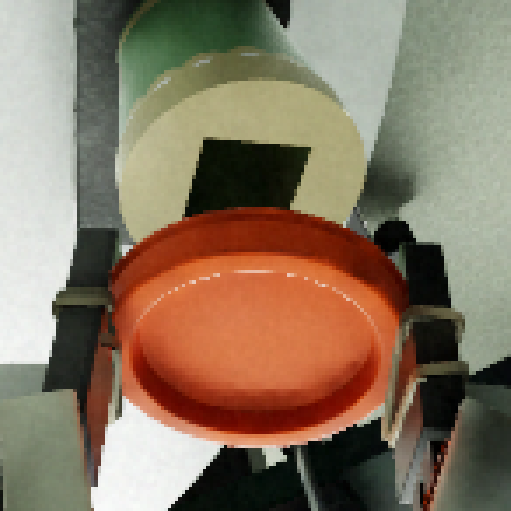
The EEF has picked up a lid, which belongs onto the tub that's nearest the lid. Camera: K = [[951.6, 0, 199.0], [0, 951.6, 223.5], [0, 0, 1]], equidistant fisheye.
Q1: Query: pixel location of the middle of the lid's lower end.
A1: x=256, y=326
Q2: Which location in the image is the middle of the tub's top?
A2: x=245, y=187
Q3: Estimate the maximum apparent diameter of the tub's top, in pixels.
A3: 253 px
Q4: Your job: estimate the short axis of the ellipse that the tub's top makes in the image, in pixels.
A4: 192 px
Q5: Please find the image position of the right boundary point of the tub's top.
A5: x=365, y=148
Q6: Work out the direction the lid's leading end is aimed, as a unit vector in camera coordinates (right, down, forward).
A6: [0.06, -0.67, 0.74]
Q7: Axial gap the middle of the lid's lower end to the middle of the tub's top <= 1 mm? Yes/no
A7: no
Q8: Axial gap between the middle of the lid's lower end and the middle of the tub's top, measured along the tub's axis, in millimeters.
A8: 30 mm
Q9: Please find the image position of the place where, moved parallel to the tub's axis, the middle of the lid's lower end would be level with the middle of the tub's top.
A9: x=221, y=211
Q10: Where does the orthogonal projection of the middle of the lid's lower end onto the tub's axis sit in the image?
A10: x=285, y=301
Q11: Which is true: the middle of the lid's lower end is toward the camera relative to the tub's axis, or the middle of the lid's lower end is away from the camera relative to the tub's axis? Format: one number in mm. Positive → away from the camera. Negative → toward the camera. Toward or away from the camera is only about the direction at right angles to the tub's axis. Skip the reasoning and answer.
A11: 4
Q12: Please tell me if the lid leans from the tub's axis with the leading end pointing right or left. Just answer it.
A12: right
